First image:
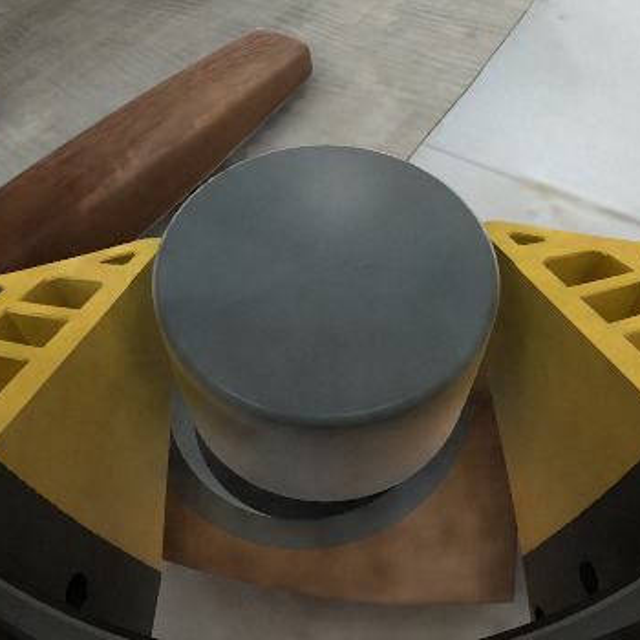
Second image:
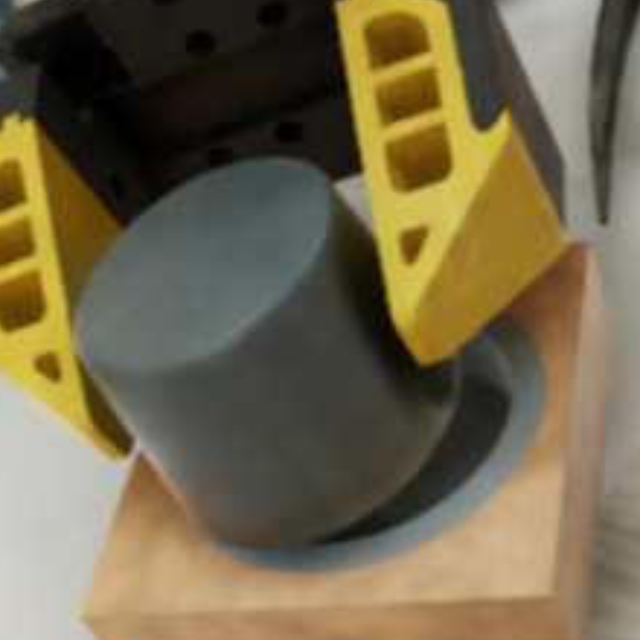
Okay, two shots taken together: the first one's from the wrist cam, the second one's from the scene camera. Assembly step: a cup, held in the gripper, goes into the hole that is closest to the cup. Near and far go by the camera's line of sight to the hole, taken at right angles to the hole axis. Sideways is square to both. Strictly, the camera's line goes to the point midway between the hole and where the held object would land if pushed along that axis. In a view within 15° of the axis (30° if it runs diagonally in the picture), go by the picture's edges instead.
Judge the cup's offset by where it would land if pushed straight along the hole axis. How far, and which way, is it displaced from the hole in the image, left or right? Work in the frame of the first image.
7.0 mm right

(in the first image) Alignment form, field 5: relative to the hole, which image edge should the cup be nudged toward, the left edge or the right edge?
Left edge

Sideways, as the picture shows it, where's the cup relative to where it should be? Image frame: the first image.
Too far right

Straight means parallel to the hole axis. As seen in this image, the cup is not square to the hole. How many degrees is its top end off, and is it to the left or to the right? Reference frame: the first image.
9 degrees, to the right

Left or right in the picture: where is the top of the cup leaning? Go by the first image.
Right
